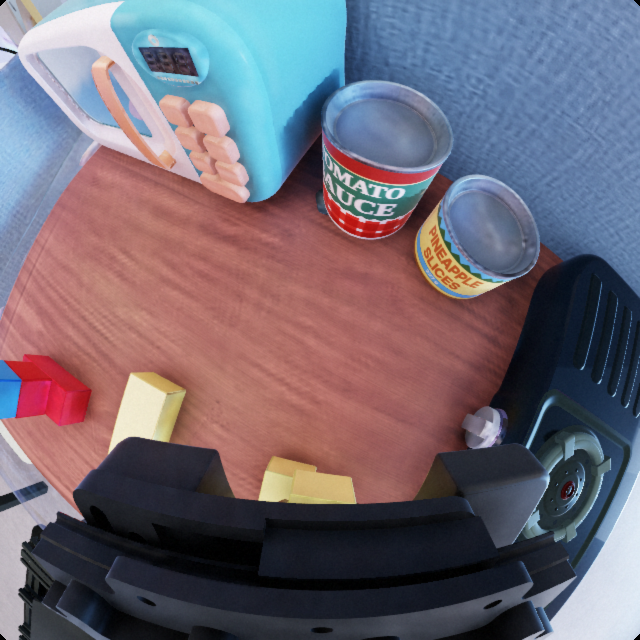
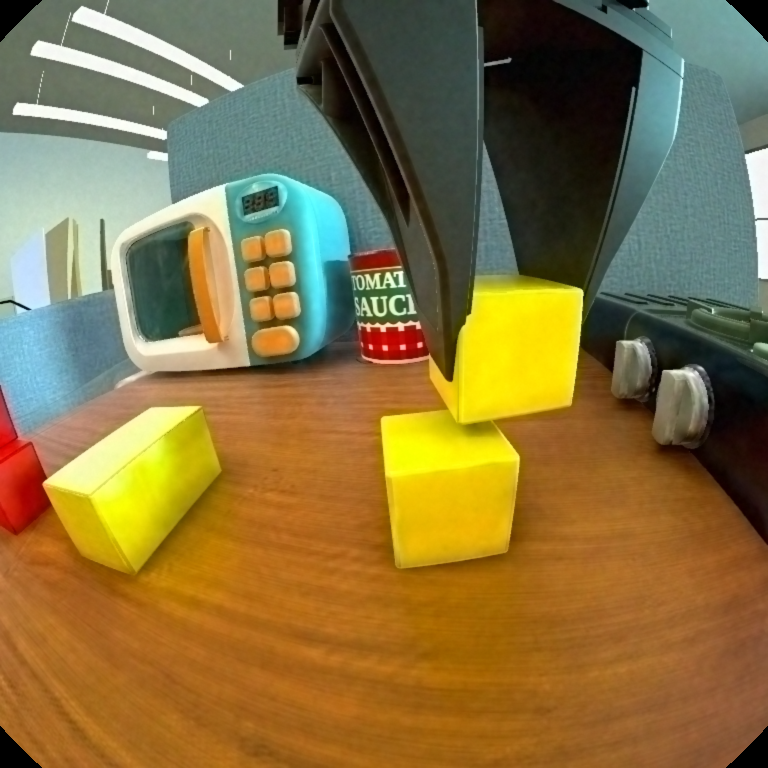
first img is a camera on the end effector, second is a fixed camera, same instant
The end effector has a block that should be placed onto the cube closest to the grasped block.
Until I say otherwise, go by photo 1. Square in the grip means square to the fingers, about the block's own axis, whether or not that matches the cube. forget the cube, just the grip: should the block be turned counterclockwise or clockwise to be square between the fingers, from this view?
counterclockwise

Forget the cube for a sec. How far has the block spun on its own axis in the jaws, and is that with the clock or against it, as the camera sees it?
8 degrees with the clock

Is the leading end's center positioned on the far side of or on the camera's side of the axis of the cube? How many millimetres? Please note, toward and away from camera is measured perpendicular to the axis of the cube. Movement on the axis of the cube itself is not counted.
Camera's side, 7 mm

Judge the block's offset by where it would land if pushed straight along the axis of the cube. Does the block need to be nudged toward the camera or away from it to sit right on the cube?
Away from it

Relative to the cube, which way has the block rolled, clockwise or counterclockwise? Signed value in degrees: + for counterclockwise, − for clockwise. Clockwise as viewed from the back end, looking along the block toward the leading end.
4

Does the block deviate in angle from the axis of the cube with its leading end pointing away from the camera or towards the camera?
Towards

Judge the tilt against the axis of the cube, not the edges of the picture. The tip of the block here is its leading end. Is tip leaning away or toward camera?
toward

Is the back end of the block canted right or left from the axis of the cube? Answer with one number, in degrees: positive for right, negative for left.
0

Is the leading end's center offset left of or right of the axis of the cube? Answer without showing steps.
Right

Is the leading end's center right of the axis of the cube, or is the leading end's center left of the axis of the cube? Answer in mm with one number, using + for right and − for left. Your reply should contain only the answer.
18

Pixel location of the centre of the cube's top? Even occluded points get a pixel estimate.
[284, 499]

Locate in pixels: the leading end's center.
[318, 495]

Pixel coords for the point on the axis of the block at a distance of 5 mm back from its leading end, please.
[318, 499]

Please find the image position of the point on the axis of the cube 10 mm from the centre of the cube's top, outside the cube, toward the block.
[283, 506]

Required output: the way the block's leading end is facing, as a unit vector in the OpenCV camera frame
[0.00, 0.06, 1.00]

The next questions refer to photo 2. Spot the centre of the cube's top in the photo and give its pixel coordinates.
[442, 433]

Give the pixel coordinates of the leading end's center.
[496, 392]

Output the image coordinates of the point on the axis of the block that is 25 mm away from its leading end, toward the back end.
[498, 298]

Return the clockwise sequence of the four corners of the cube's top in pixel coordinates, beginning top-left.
[379, 415], [481, 404], [522, 456], [384, 475]

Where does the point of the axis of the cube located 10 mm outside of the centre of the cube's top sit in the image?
[440, 394]

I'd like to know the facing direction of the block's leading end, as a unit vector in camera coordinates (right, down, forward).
[0.08, 0.92, 0.39]

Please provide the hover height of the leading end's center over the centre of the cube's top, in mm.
5 mm

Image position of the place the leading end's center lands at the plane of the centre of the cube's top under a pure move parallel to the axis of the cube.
[495, 410]

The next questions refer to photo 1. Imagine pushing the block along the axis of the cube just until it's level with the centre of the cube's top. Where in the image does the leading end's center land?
[318, 491]

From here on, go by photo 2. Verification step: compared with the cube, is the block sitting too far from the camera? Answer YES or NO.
YES

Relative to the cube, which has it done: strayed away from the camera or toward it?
away
